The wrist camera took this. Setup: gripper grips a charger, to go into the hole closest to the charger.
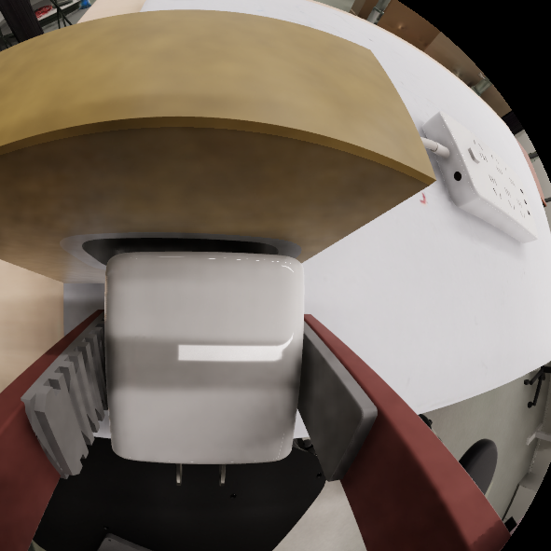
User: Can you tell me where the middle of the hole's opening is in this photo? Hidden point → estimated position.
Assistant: [180, 257]
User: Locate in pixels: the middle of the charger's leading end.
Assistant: [205, 261]
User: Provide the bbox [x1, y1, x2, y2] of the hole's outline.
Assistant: [81, 237, 277, 272]
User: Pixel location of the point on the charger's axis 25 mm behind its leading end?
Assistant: [203, 357]
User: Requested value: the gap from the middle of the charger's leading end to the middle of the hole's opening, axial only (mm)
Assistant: 2.4
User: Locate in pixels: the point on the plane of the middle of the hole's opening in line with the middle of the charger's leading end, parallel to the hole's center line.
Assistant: [205, 252]
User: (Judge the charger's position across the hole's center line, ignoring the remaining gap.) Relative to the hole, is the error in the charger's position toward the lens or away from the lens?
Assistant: Toward the lens
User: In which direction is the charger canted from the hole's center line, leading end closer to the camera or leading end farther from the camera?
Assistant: closer
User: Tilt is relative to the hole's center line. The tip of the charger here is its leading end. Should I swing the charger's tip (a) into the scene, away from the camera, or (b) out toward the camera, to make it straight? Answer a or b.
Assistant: a
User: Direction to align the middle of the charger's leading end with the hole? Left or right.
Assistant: left
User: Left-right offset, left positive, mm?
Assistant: -6.7 mm
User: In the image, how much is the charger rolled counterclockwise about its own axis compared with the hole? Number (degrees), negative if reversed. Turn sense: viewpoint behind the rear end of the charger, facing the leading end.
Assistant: 2
